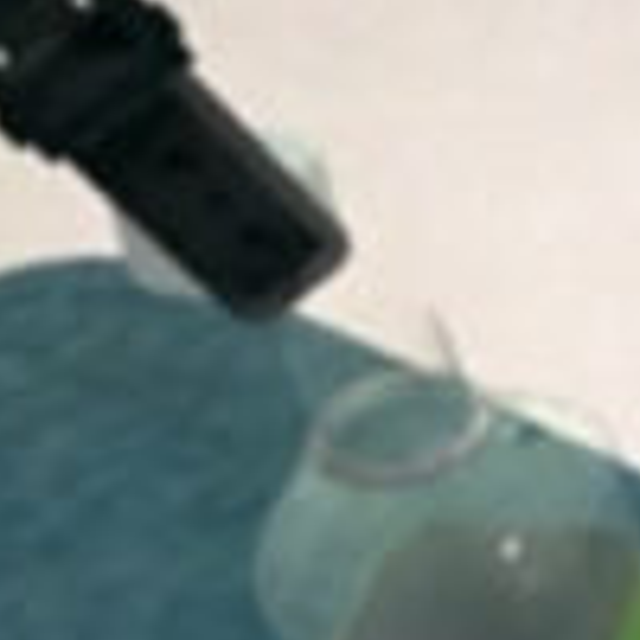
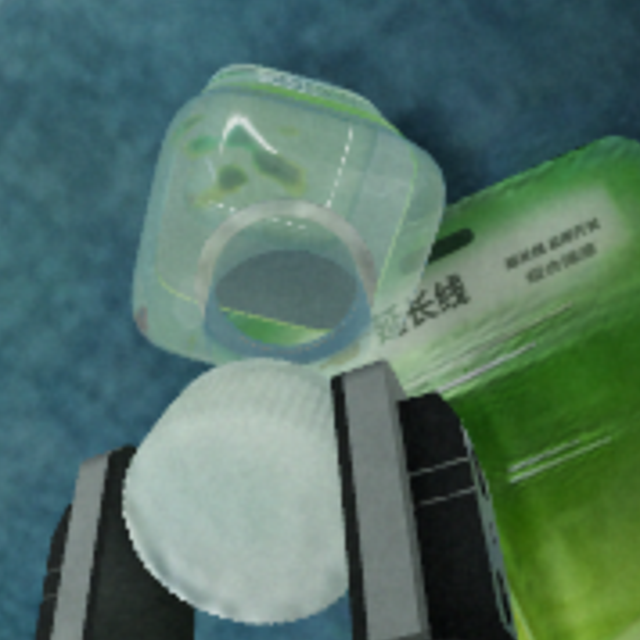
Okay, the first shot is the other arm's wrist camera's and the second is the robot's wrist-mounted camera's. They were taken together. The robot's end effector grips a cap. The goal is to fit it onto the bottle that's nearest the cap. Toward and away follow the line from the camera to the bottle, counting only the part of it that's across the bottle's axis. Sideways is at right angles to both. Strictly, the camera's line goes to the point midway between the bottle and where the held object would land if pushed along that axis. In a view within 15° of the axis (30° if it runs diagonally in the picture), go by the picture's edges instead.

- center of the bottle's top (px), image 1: (400,422)
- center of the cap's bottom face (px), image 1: (241,258)
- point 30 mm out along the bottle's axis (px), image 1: (339,286)
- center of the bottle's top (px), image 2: (285,286)
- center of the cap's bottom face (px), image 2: (269,463)
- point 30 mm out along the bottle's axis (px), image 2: (289,360)
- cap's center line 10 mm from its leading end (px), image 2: (254,498)
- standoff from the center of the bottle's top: 36.2 mm
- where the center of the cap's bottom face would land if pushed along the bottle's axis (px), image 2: (270,354)
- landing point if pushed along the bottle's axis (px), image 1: (322,425)
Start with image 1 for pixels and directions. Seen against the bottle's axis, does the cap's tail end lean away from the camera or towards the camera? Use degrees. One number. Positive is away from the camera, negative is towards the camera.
+9.1
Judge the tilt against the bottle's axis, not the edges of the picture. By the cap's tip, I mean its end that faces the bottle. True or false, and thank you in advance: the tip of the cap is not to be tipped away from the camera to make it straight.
False
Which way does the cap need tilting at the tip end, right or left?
Right
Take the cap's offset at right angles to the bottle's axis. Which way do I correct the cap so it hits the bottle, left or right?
right
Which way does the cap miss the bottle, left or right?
left
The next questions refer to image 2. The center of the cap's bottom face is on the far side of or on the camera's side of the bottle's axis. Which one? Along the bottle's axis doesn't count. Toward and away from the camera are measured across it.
far side
